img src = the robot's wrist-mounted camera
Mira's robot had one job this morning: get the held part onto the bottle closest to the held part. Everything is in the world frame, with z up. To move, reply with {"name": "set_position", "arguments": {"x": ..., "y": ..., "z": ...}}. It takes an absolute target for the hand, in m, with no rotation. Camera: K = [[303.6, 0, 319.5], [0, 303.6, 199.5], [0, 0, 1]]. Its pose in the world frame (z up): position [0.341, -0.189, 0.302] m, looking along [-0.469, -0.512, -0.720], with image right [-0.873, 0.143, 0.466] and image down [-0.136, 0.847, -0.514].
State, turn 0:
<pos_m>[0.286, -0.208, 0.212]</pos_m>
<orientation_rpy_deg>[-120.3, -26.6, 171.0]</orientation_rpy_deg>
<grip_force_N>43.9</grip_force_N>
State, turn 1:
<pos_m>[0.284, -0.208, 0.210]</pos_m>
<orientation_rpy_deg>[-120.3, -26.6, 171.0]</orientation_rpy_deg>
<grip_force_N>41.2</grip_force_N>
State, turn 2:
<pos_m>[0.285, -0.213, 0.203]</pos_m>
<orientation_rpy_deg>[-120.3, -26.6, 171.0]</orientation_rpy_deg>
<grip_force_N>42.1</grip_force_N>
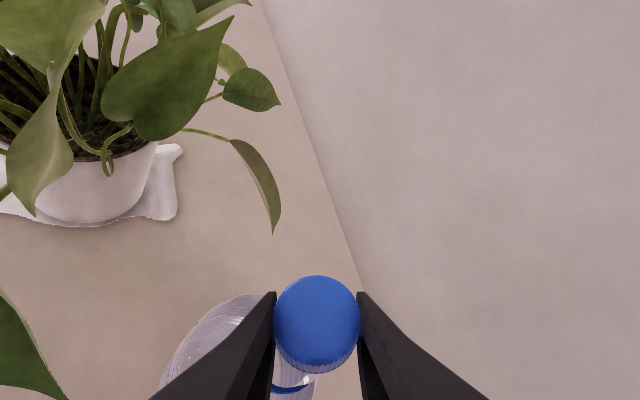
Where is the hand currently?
[0.285, -0.213, 0.203]
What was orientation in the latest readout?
[-120.3, -26.6, 171.0]
